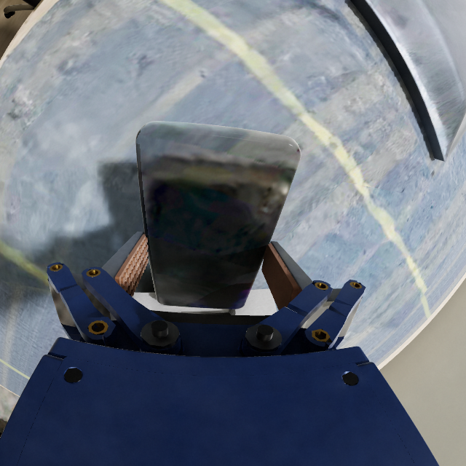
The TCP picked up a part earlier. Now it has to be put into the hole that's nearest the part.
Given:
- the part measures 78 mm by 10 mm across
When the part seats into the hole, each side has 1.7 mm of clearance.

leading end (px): [200, 304]
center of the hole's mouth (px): [191, 312]
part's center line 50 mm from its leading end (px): [203, 272]
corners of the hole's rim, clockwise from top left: [147, 306], [234, 303], [236, 316], [146, 319]
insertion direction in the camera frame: [-0.16, 0.65, 0.75]
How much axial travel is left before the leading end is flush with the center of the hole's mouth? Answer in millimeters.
Unclear at this size: about 0 to 20 mm. A closer look would help.
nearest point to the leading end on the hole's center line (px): [191, 310]
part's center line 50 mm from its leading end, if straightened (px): [203, 277]
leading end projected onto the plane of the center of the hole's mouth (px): [200, 306]
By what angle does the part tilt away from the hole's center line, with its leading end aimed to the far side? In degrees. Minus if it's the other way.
-4
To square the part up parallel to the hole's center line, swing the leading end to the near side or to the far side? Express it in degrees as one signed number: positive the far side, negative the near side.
4
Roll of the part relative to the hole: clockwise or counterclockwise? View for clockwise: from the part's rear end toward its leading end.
clockwise
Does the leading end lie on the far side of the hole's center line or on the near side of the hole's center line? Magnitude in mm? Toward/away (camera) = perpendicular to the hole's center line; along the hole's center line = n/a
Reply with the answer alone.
far side, 6 mm
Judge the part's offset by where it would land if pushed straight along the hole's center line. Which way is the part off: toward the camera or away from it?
Away from the camera, 6 mm.
